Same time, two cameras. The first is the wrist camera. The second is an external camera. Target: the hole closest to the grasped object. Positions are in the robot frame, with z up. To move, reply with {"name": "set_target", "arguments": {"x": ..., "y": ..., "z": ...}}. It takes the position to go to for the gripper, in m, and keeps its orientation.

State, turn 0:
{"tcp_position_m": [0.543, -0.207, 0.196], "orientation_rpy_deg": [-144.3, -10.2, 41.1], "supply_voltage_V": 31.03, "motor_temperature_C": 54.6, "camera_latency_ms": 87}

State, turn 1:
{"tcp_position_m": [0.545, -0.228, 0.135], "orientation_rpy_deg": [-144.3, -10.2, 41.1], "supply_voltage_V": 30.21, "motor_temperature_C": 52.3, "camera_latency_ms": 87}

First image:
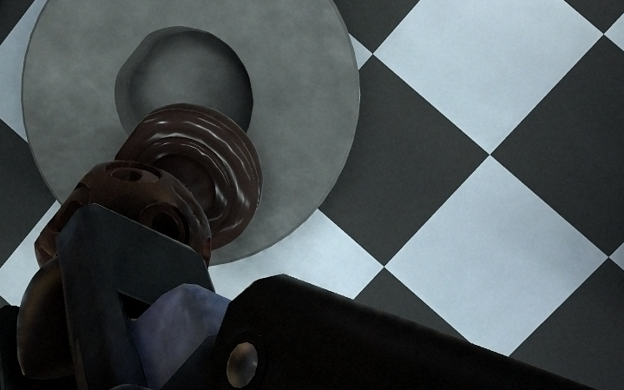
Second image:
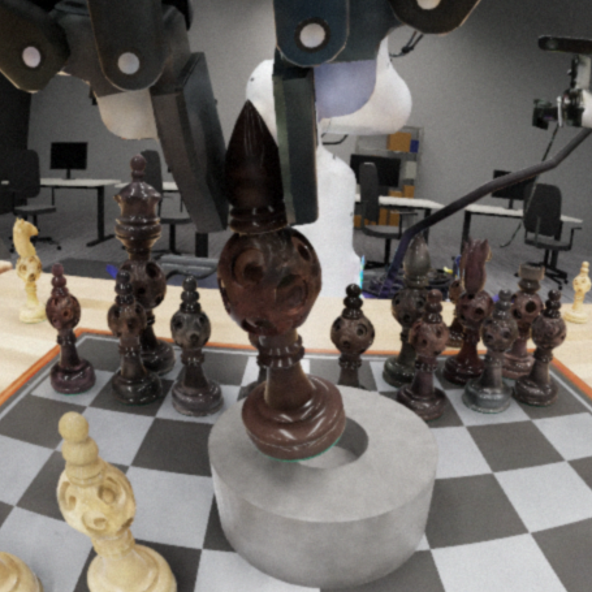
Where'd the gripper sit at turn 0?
[0.543, -0.207, 0.196]

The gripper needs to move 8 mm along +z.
{"name": "set_target", "arguments": {"x": 0.545, "y": -0.228, "z": 0.143}}
